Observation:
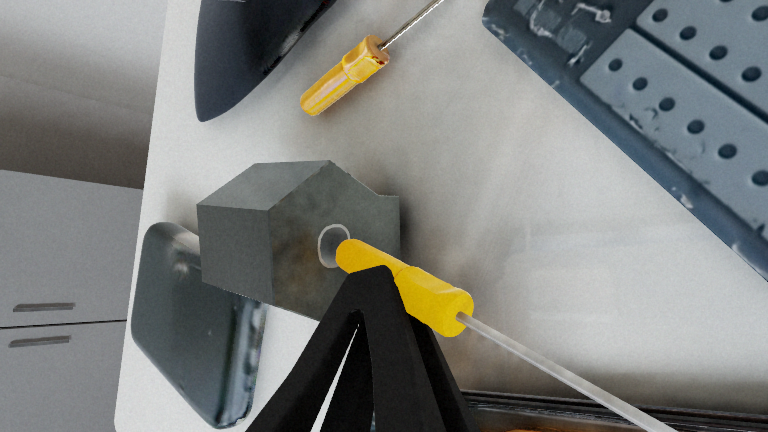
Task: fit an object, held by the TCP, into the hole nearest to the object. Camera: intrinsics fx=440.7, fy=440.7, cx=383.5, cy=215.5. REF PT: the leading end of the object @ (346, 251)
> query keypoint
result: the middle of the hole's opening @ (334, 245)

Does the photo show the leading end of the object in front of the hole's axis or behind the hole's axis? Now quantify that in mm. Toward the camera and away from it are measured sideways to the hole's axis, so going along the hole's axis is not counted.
0.4 mm in front

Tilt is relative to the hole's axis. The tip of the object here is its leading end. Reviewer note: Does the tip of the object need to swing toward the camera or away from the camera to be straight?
The tip needs to swing 4° toward the camera.

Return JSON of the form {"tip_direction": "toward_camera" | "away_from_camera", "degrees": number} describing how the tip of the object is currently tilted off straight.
{"tip_direction": "away_from_camera", "degrees": 4}

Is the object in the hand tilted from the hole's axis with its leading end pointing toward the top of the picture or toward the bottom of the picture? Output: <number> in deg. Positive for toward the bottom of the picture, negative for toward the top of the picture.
-13

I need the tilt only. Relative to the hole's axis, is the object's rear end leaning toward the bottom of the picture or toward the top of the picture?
Down

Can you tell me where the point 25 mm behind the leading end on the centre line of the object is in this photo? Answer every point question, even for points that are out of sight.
(393, 278)

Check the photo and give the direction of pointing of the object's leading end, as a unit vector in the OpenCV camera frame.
[-0.64, -0.27, 0.72]

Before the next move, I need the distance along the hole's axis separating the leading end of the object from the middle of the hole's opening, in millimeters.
6.7

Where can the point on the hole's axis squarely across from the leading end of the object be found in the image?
(347, 247)

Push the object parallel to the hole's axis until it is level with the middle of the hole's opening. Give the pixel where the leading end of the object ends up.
(333, 249)
